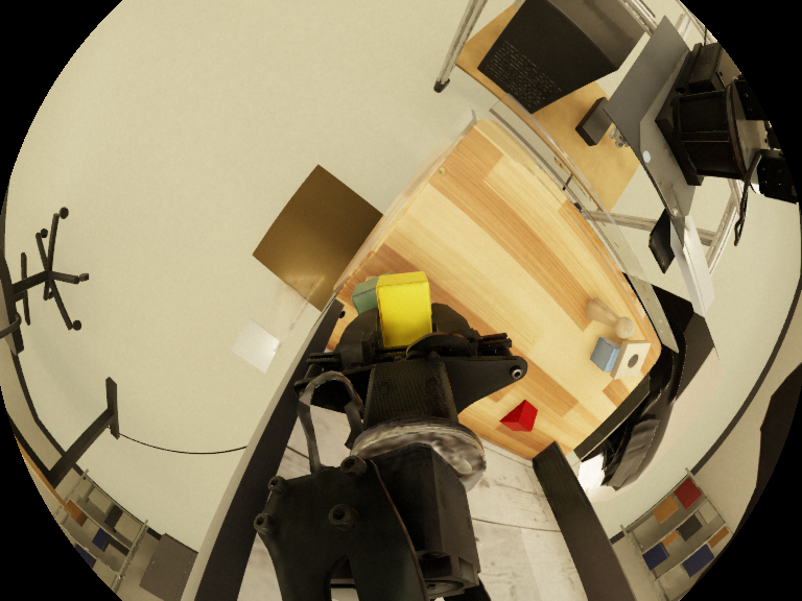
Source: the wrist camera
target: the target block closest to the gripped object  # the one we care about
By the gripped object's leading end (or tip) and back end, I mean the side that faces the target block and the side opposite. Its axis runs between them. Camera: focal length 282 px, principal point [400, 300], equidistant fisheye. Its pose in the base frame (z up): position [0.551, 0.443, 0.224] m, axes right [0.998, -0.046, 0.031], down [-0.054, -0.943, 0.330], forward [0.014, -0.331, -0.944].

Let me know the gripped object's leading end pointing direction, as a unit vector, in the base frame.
[0.03, -0.06, -1.00]

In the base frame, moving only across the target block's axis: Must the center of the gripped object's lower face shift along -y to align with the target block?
No

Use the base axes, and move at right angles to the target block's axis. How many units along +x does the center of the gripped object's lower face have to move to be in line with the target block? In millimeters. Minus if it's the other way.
-18

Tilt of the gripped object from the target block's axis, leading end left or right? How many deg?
Right, 2 degrees

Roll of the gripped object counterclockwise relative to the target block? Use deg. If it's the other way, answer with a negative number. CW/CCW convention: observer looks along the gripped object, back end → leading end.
-13

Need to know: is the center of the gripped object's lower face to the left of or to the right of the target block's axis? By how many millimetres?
Right, 18 mm

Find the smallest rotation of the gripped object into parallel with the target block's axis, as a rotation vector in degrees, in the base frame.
[3, 2, 0]

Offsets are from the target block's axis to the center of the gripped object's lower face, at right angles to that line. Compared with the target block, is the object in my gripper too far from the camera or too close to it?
It's too far from the camera.

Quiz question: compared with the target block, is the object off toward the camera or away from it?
Away from it

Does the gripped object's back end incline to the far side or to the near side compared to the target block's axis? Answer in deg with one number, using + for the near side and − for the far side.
3

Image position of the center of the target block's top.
[379, 309]

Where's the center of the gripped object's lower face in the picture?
[407, 319]

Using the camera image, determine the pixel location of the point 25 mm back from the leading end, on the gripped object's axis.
[407, 334]

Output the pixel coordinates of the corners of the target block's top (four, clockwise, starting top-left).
[349, 296], [392, 281], [408, 322], [367, 336]

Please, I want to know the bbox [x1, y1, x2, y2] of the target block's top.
[349, 281, 408, 336]

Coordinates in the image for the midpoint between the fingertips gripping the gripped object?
[407, 320]

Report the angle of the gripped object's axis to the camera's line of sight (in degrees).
20 degrees

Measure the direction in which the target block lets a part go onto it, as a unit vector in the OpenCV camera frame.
[-0.03, -0.33, 0.94]

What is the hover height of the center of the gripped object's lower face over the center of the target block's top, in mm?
3 mm

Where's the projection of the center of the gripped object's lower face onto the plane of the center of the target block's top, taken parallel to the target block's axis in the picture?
[406, 317]

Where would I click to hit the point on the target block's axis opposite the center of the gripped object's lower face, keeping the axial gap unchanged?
[379, 311]
